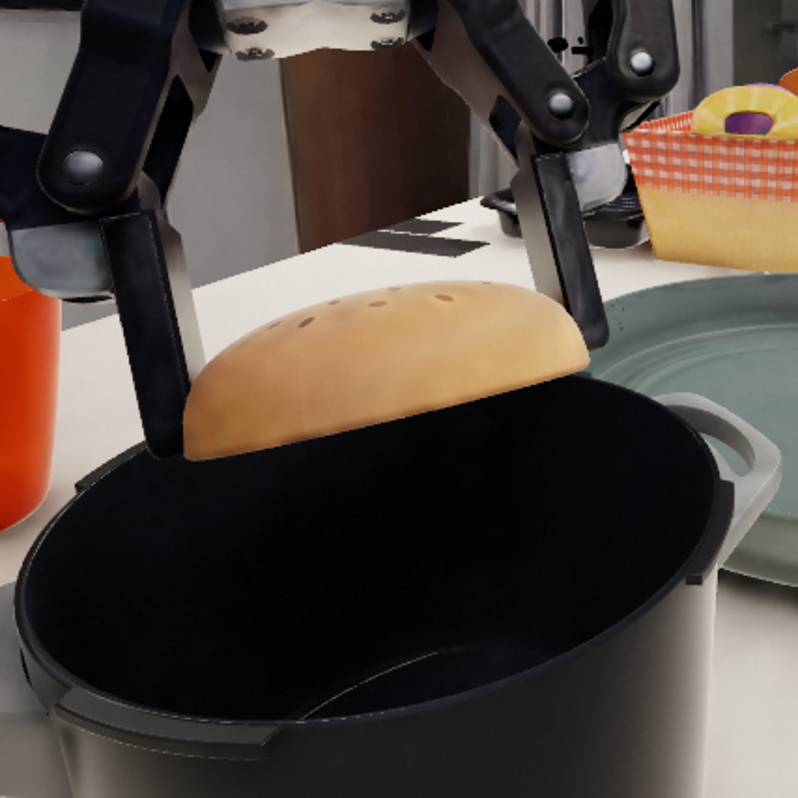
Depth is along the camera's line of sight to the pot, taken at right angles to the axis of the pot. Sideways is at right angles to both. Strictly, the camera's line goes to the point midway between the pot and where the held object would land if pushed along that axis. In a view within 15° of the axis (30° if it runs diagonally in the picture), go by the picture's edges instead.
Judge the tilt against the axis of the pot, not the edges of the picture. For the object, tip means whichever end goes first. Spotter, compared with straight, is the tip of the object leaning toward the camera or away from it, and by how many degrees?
Toward the camera, 23°
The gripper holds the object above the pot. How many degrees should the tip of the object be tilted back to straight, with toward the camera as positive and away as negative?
-23°
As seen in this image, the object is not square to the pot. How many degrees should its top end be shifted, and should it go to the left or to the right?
7 degrees, to the right
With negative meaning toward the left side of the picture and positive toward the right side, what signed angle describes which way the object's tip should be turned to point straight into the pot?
-7°
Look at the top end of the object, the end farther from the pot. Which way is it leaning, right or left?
Left
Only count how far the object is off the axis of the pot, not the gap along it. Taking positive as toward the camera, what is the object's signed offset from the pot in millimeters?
+1.1 mm
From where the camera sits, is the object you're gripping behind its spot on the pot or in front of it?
In front
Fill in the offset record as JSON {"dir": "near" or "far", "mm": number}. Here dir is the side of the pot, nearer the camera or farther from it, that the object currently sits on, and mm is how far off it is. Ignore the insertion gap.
{"dir": "near", "mm": 1.1}
